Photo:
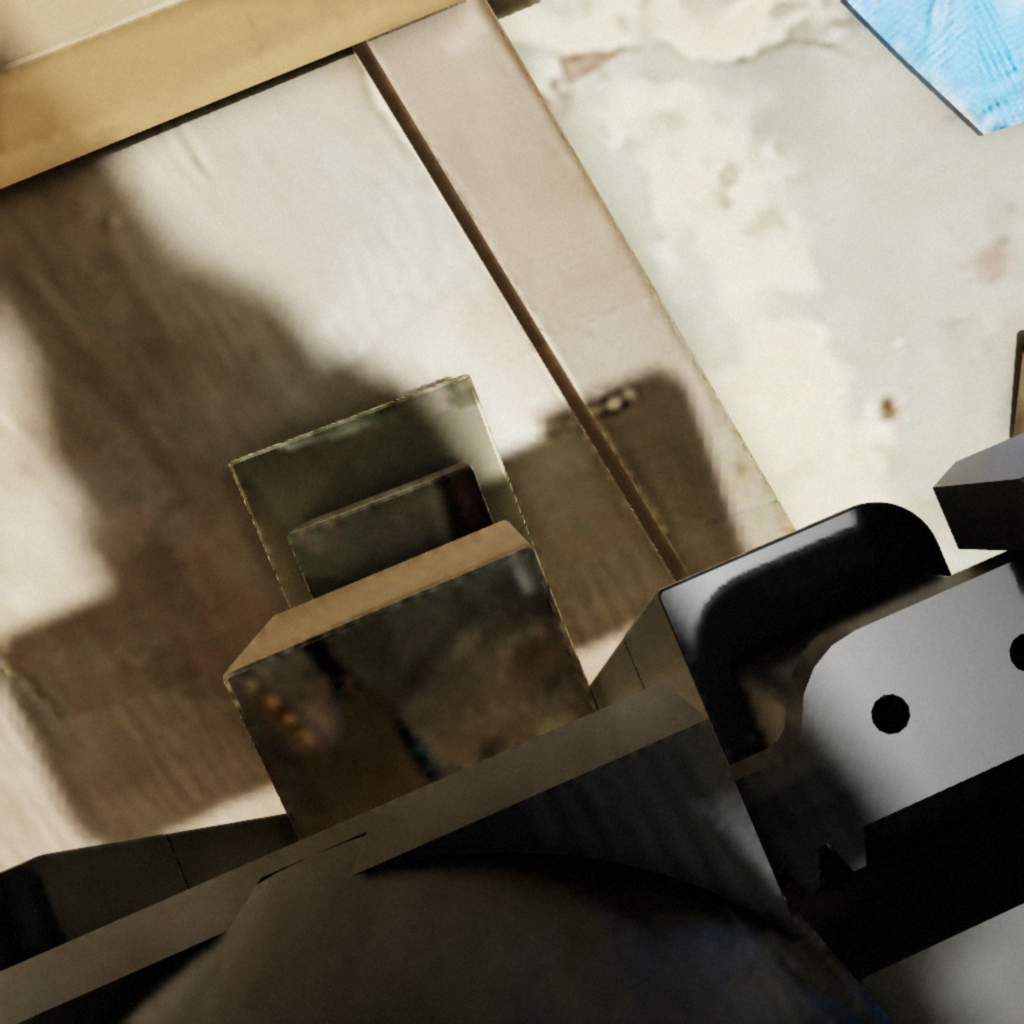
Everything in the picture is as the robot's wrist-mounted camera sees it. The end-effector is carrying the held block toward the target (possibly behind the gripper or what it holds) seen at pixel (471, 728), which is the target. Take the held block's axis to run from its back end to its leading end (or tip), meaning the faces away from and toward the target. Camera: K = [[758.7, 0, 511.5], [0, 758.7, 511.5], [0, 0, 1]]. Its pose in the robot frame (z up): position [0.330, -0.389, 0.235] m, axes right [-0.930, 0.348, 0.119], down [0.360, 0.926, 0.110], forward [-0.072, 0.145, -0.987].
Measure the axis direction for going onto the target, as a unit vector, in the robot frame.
[0.00, 0.00, -1.00]
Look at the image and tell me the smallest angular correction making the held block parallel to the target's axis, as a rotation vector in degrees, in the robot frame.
[-1, 0, 0]
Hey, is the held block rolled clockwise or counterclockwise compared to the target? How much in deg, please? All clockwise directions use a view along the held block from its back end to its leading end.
counterclockwise, 1 degree
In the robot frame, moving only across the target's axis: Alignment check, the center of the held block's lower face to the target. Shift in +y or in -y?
+y
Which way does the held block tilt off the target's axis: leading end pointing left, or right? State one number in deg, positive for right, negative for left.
0
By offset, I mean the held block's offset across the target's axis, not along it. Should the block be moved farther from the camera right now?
Yes
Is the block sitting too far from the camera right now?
No
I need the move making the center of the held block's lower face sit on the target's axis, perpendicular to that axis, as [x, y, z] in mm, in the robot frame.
[-1.1, 2.8, 0.0]
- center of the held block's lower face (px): (465, 739)
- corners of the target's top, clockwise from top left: (282, 533), (472, 461), (639, 902), (469, 975)
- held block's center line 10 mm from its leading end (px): (467, 760)
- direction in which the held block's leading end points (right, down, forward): [-0.11, -0.10, 0.99]
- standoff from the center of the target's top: 11.3 mm
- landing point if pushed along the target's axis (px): (462, 719)
